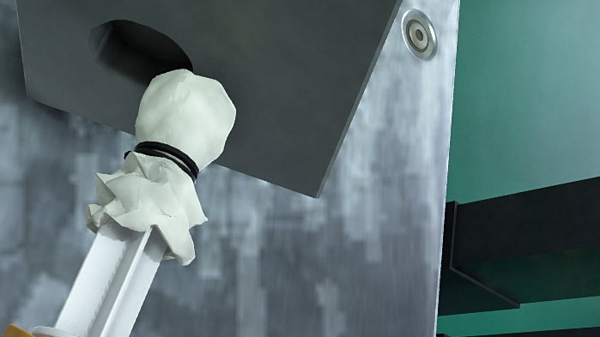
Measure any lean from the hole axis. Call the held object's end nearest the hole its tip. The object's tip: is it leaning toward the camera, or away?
toward

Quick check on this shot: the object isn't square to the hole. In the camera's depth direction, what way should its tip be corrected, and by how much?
Away from the camera, 7°

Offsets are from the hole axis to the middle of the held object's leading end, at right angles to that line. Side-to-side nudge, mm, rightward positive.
-14.0 mm

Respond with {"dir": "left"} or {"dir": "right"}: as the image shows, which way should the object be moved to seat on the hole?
{"dir": "left"}

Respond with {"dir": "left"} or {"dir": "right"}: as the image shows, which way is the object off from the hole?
{"dir": "right"}

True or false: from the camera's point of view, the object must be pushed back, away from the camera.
True

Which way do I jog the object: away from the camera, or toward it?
away
